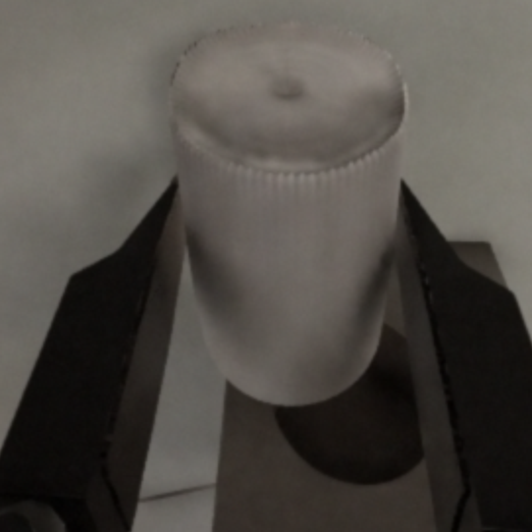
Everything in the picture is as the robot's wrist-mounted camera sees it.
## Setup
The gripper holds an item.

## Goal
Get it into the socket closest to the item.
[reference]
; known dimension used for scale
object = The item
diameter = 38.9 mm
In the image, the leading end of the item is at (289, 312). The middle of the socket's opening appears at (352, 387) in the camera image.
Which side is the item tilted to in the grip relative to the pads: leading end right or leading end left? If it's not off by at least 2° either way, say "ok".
ok
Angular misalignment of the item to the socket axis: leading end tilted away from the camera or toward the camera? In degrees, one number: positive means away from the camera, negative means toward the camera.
+7
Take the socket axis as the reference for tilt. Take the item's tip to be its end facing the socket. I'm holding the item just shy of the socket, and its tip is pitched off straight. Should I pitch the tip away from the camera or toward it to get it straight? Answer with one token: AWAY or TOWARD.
TOWARD
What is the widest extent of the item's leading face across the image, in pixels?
177
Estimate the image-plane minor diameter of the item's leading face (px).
171
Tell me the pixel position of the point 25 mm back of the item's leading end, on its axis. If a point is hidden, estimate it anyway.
(288, 239)
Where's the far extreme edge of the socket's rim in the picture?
(352, 313)
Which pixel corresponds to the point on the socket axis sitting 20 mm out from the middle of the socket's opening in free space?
(357, 331)
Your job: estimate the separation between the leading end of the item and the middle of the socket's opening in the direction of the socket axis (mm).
25.8
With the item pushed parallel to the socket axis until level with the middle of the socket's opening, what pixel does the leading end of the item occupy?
(289, 386)
